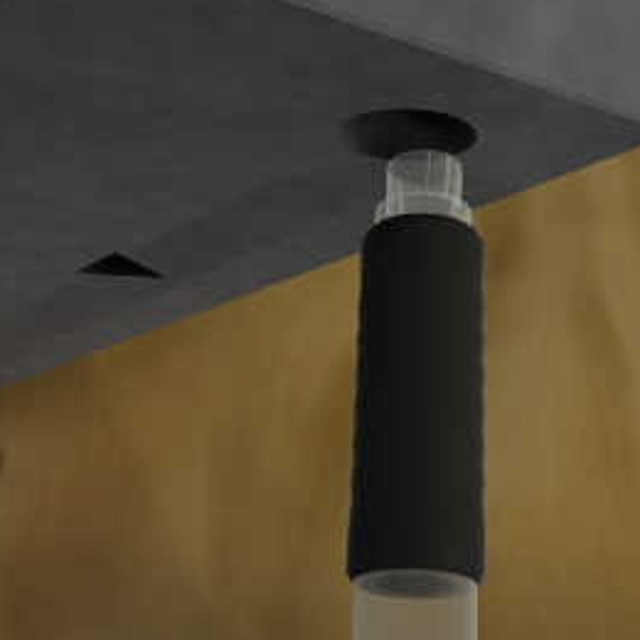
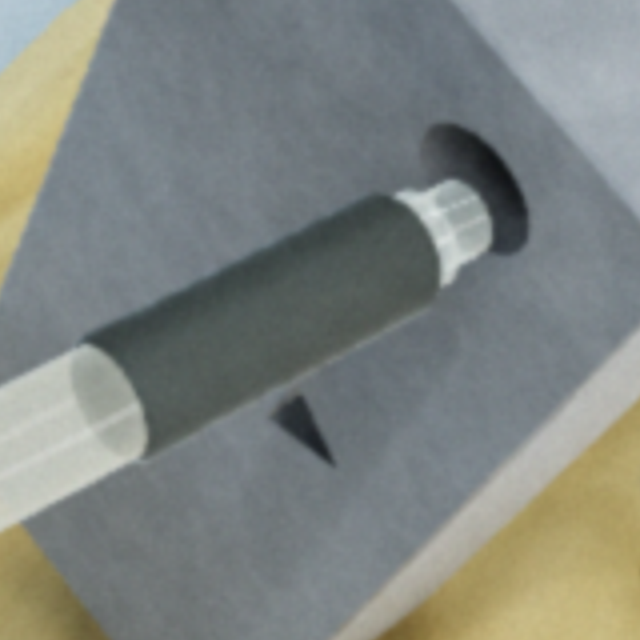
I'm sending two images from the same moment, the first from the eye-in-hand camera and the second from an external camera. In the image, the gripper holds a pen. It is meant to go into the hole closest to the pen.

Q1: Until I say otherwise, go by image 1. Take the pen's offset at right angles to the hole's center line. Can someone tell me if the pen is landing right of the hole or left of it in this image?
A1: It's landing right of it.

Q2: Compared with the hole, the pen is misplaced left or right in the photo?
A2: Right

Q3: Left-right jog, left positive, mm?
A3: 2 mm

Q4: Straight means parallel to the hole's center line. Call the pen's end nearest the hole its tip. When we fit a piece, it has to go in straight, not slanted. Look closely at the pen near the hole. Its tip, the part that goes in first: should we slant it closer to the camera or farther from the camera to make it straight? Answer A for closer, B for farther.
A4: A

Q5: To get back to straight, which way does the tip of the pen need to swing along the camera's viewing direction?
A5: Toward the camera

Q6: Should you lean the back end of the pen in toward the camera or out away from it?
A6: away
